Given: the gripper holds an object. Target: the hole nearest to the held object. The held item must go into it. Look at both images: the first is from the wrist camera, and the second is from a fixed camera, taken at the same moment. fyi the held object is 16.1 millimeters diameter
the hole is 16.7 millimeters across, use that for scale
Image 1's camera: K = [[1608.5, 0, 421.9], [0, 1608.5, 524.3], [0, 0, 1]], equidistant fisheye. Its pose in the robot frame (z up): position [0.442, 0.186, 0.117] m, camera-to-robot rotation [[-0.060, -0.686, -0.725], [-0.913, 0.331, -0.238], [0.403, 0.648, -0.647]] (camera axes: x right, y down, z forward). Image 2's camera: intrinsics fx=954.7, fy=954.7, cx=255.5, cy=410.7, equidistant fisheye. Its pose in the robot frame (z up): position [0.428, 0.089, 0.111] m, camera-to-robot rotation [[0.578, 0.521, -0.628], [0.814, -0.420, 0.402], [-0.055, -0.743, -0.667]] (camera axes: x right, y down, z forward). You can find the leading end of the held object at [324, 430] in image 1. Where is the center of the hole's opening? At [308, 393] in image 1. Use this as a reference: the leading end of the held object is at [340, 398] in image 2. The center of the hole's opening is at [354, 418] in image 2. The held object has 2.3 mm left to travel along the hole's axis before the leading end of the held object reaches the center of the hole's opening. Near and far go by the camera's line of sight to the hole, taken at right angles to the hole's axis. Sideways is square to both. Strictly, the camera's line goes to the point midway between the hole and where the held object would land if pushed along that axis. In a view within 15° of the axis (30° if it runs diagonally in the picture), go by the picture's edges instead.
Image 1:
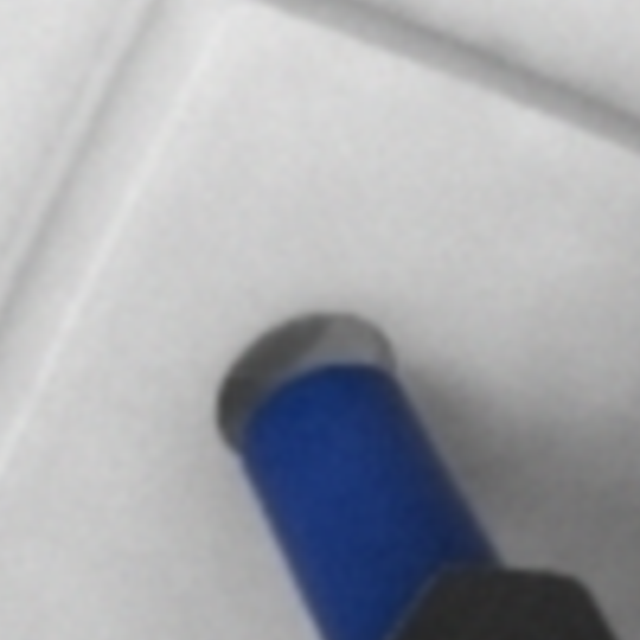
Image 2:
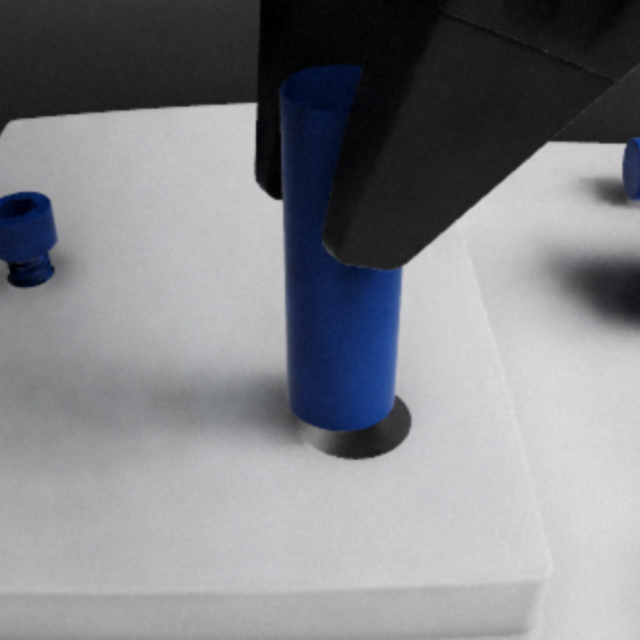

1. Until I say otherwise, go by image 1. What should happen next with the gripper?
Tilt the object's rear end 3 degrees to the right, pivoting on its leading end. Move the object 2.8 mm nearer to the camera. Then push it straight in.
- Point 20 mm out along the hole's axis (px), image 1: [396, 541]
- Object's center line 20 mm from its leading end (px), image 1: [406, 589]
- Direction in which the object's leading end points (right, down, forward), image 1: [-0.37, -0.68, 0.64]
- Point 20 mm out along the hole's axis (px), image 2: [356, 310]
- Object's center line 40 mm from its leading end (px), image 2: [344, 151]
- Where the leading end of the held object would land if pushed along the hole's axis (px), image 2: [340, 410]
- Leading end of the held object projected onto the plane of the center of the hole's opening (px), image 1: [315, 415]
